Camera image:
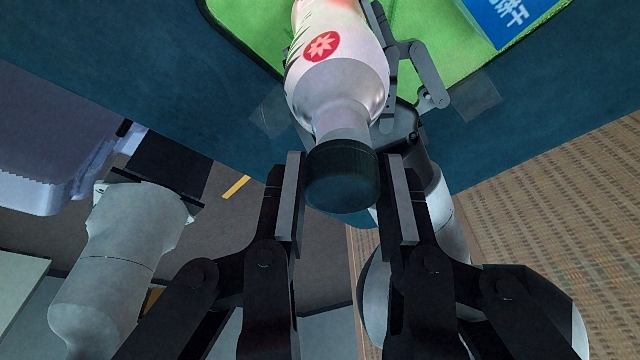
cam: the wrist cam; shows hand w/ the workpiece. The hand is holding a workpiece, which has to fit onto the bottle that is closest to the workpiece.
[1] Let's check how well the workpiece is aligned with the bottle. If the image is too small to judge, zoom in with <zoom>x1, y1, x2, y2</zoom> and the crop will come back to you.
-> <zoom>270, 90, 410, 230</zoom>
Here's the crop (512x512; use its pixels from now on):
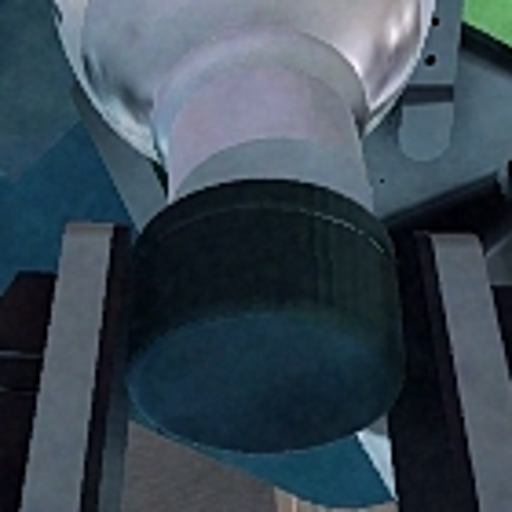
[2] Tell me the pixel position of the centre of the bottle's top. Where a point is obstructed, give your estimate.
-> (270, 219)
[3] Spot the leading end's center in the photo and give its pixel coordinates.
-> (261, 269)
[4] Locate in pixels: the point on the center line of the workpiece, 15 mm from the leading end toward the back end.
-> (263, 373)
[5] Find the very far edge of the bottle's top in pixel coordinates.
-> (277, 287)
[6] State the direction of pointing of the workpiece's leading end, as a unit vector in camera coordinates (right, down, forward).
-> [0.03, -0.81, 0.58]
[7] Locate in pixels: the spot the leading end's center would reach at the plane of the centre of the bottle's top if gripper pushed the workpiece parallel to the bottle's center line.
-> (253, 200)
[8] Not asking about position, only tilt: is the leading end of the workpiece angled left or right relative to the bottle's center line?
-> Right
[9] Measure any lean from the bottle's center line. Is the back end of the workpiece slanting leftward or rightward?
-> It slants leftward.
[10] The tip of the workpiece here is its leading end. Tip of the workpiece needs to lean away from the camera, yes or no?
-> Yes
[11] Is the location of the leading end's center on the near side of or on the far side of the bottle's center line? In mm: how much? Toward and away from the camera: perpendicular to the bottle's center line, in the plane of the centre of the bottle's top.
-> Near side, 3.8 mm
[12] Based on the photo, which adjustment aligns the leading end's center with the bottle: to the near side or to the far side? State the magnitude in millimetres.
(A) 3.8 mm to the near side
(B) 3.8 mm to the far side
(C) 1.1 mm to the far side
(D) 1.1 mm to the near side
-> B
